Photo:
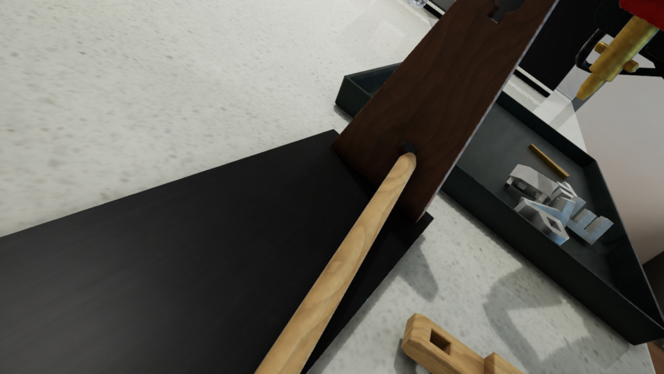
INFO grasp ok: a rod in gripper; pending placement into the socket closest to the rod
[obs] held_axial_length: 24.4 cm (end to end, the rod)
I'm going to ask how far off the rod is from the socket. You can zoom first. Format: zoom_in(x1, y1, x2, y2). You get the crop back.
zoom_in(370, 110, 470, 210)
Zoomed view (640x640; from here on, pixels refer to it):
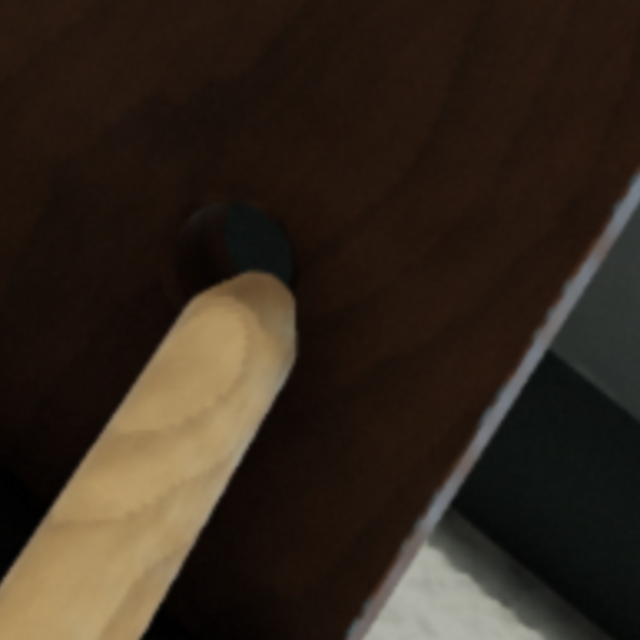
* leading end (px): (258, 306)
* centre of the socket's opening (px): (229, 265)
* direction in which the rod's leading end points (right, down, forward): [0.40, -0.45, 0.80]
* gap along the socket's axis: 4 mm
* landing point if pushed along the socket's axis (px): (276, 293)
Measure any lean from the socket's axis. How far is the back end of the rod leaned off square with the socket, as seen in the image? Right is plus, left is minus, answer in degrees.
6°
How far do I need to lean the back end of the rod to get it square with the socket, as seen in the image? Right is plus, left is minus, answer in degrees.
-6°
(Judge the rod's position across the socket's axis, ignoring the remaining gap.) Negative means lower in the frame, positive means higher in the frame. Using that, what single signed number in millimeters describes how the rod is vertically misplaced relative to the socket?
-2 mm
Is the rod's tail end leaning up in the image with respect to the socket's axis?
no
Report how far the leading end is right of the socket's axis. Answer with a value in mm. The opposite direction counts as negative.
+4
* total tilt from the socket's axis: 11°
